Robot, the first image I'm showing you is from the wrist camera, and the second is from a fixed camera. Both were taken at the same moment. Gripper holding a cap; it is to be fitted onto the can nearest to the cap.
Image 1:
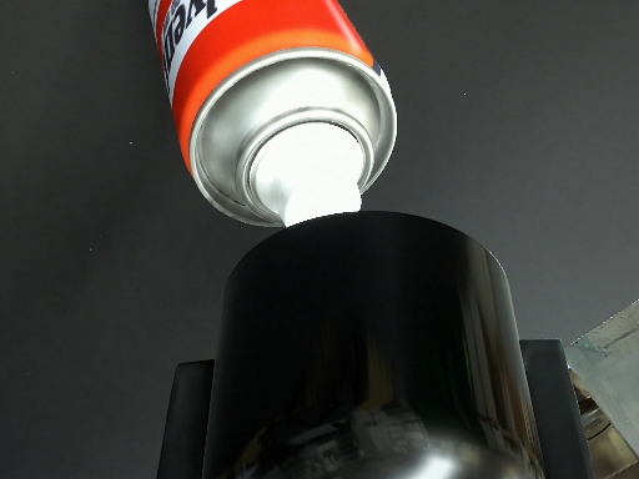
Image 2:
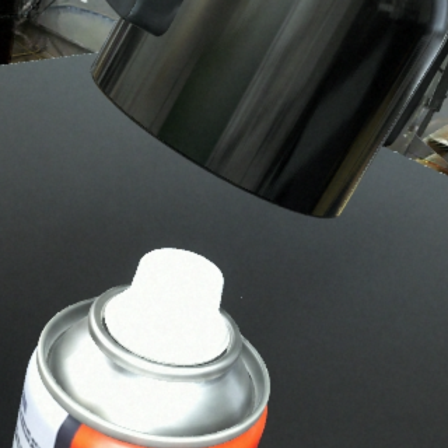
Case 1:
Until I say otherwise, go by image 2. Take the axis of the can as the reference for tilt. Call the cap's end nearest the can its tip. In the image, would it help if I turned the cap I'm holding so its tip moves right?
Yes

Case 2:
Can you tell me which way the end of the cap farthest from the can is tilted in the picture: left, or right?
Right

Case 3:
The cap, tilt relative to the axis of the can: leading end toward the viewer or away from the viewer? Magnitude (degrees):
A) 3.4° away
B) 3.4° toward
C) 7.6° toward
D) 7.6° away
C

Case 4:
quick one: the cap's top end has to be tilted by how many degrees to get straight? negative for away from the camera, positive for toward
+7.6°
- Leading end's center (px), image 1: [364, 313]
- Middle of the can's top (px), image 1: [323, 212]
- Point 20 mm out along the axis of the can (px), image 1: [351, 279]
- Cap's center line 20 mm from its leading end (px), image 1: [369, 408]
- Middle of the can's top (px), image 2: [183, 268]
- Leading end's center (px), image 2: [220, 138]
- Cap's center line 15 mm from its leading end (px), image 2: [260, 68]
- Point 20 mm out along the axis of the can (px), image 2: [207, 180]
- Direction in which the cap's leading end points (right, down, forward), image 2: [-0.51, 0.81, 0.28]
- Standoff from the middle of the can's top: 28.9 mm
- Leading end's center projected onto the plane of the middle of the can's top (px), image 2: [184, 268]
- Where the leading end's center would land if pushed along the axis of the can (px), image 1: [322, 212]
